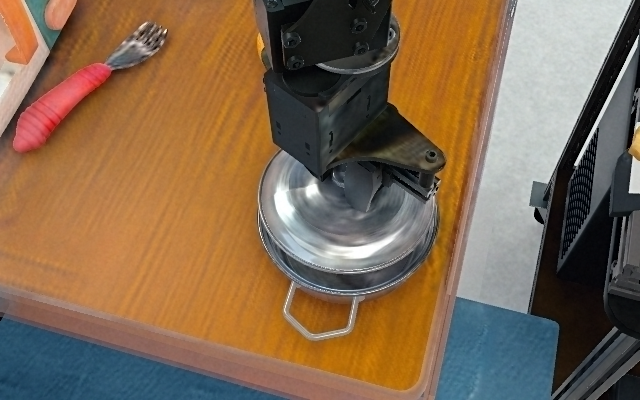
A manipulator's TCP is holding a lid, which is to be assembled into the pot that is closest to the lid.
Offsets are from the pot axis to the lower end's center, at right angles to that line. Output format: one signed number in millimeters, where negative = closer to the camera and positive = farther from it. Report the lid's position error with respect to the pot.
4

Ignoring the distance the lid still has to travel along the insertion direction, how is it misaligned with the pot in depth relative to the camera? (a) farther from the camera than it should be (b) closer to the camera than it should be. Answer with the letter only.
a

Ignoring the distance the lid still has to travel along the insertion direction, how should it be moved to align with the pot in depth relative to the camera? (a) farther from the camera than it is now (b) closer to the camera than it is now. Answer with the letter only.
b

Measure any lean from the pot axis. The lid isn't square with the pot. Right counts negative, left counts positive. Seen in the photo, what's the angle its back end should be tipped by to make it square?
2°

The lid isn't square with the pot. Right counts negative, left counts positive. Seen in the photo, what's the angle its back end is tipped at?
-2°

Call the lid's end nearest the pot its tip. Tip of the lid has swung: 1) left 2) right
1

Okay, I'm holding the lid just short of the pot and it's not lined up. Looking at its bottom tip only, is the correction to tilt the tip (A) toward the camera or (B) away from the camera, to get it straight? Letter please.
B

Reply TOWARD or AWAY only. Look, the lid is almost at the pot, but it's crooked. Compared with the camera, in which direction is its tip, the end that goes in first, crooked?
TOWARD

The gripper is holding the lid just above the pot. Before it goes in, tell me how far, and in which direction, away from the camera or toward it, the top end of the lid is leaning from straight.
2 degrees, away from the camera
